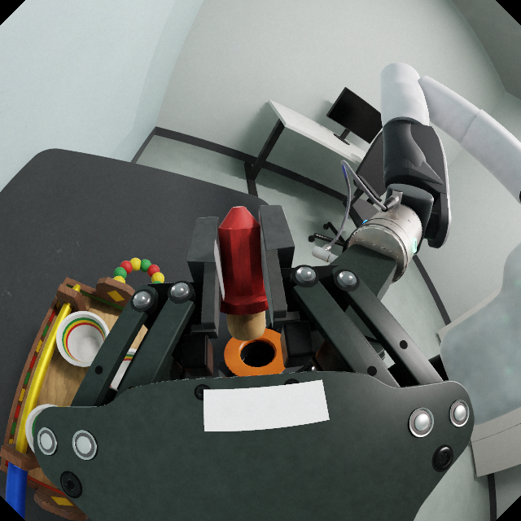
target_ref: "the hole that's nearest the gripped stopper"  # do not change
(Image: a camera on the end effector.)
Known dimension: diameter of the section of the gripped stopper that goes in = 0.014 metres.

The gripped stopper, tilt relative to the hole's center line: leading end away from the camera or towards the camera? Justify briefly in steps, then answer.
Leading end at [247, 331]
30 mm back along its center line: [241, 254]
If it were straight, that would be at [239, 264]
The difference has a component of 12.7 px away from the camera
At about 1.66 px/mm, that's 12.7 / 1.66 = 7.7 mm
Its back end leans asin(7.7 / 30) = 15° that way, so its leading end points towards the camera
So: Towards
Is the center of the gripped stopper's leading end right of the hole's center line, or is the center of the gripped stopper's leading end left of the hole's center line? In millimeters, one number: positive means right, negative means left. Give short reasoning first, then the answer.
Leading end at [247, 331], hole at [257, 351]
Gap along the axis ≈ 13.3 mm
Pushed straight in, it lands at [249, 352]
Its miss has a component of 7.5 px left
Scale that way ≈ 2.43 px/mm
Offset = 7.5 / 2.43 = 3.1 mm
So: -3.1
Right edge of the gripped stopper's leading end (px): [265, 330]
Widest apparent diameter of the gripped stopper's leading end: 36 px
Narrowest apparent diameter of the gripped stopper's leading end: 20 px
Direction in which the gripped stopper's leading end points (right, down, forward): [0.04, 0.95, 0.29]
